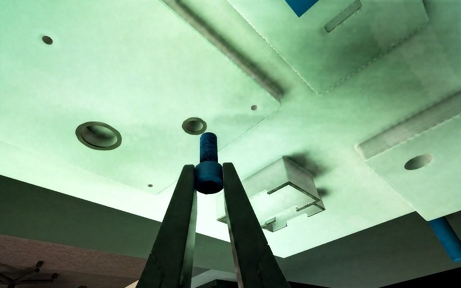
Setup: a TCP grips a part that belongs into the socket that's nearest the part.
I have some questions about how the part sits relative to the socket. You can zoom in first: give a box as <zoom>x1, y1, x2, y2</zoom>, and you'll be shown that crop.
<zoom>170, 80, 290, 200</zoom>
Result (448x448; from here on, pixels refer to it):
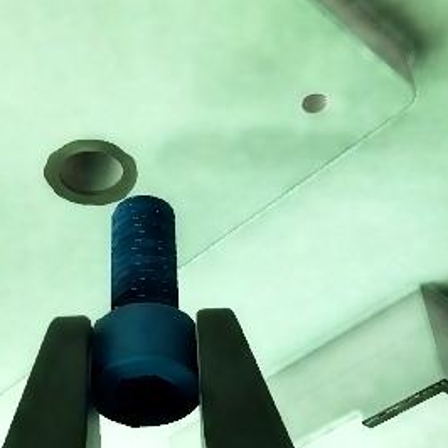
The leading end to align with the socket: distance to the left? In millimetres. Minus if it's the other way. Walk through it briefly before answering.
Leading end at (143, 215), socket at (91, 174)
Gap along the axis ≈ 12.7 mm
Pushed straight in, it lands at (140, 145)
Its miss has a component of 49.6 px to the right
Scale that way ≈ 7.42 px/mm
Offset = 49.6 / 7.42 = 6.7 mm
Answer: 6.7
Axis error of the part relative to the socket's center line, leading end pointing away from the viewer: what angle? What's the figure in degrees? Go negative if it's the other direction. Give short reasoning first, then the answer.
Leading end at (143, 215)
20 mm back along its center line: (145, 338)
If it were straight, that would be at (149, 347)
The difference has a component of 8.4 px toward the viewer
At about 5.13 px/mm, that's 8.4 / 5.13 = 1.6 mm
Its tail end leans asin(1.6 / 20) = 5° that way, so its leading end points away from the viewer
Answer: 5
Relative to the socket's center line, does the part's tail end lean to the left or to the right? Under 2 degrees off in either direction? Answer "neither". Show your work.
Leading end at (143, 215)
20 mm back along its center line: (145, 338)
If it were straight, that would be at (149, 347)
The difference has a component of 3.7 px to the left
At about 8.95 px/mm, that's 3.7 / 8.95 = 0.4 mm
Its tail end leans asin(0.4 / 20) = 1° that way, so its leading end points to the right
Answer: neither
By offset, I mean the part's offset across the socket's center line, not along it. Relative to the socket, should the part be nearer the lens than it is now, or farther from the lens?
Farther
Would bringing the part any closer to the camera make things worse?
Yes
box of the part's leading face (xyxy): [111, 192, 174, 237]
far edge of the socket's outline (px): (92, 196)
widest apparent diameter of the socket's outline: 65 px
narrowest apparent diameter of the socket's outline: 45 px
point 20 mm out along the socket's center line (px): (90, 289)
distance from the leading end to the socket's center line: 8.6 mm
